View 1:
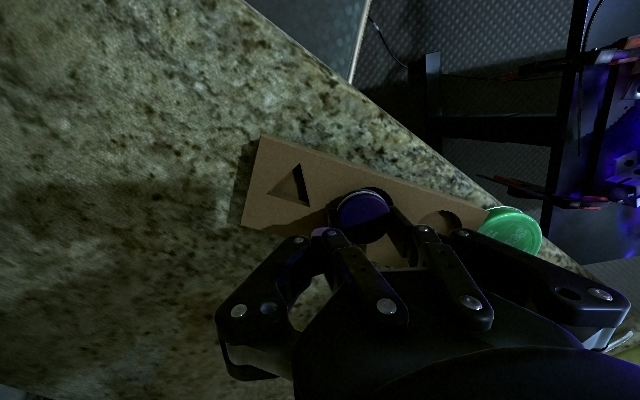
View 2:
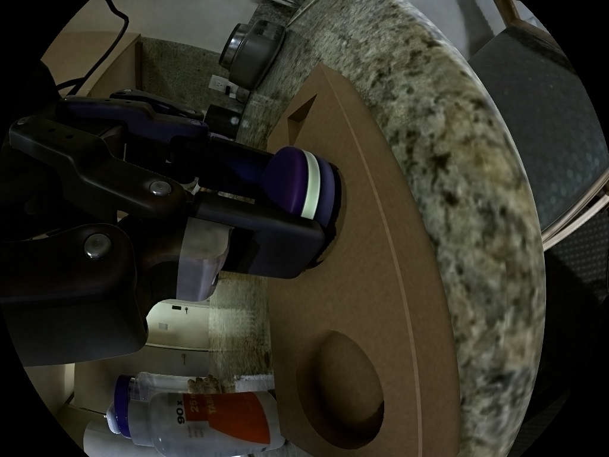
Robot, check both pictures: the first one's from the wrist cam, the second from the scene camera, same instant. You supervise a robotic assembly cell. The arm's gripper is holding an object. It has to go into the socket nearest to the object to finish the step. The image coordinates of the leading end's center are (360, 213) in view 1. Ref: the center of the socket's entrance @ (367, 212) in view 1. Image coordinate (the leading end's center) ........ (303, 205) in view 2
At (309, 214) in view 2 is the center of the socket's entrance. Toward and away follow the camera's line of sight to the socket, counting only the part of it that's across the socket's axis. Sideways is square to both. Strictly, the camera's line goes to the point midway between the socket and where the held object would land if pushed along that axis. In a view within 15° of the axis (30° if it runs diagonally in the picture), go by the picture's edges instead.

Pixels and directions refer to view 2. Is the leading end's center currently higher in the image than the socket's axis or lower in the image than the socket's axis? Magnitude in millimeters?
higher, 2.5 mm
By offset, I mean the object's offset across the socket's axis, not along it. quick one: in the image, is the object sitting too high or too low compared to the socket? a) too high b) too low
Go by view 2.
a
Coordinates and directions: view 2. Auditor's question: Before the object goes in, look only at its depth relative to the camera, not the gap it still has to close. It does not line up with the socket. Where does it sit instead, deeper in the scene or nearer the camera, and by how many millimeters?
Deeper in the scene, 5.4 mm
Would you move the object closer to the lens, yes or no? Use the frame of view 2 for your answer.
Yes
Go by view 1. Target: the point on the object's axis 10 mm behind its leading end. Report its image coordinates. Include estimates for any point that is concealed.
(363, 218)
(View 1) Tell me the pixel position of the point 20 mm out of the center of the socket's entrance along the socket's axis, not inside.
(374, 223)
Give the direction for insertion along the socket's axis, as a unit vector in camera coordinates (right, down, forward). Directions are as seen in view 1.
[-0.02, -0.34, 0.94]
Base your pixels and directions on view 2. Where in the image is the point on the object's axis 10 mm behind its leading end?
(280, 199)
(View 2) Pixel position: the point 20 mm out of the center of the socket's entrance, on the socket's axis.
(258, 201)
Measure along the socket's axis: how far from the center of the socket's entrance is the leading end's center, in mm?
0.6 mm
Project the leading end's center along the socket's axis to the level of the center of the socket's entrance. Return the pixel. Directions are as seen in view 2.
(304, 205)
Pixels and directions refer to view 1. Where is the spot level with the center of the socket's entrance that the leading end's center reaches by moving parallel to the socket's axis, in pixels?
(360, 213)
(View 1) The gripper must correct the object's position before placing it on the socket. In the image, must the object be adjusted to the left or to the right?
To the right
